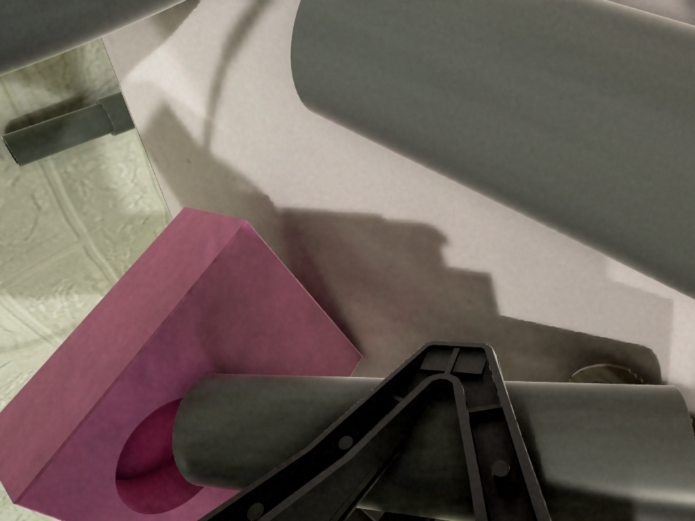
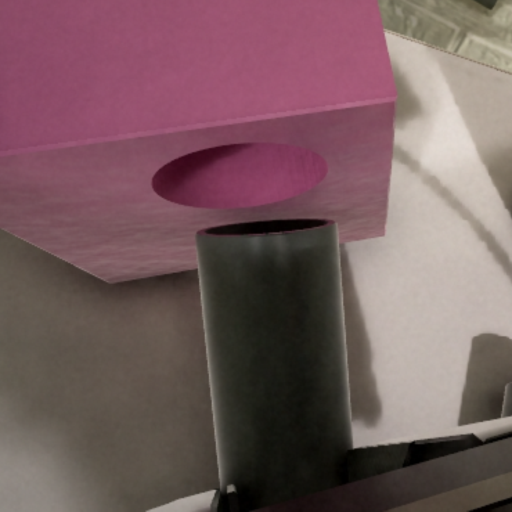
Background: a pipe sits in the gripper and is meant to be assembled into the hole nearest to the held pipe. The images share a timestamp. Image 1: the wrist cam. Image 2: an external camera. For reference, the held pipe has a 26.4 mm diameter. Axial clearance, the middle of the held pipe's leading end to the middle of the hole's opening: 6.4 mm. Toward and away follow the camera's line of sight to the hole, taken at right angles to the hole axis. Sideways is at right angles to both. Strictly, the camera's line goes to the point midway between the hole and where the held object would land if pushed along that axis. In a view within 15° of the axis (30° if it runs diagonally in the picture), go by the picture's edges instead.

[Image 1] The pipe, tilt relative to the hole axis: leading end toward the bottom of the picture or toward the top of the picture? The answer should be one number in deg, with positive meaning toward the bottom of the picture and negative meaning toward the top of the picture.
23

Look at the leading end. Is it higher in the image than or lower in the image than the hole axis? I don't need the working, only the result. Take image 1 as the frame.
Higher

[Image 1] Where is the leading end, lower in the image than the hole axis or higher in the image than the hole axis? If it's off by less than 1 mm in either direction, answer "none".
Higher

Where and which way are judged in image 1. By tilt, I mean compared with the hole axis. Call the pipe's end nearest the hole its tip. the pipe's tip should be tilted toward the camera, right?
no

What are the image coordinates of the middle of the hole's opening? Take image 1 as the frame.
(176, 454)

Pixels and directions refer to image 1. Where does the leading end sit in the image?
(209, 427)

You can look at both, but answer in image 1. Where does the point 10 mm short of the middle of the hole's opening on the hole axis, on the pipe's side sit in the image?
(197, 473)

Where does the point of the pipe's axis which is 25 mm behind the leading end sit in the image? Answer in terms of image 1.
(297, 434)

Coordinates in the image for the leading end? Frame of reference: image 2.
(267, 226)

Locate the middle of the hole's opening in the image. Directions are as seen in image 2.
(243, 179)

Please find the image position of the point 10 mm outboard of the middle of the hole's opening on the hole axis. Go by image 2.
(251, 232)

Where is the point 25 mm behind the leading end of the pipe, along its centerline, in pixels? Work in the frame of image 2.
(278, 352)

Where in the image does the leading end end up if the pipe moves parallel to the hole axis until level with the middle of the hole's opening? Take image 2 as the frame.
(263, 195)

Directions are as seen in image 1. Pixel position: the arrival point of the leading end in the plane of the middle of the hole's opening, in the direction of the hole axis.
(196, 417)
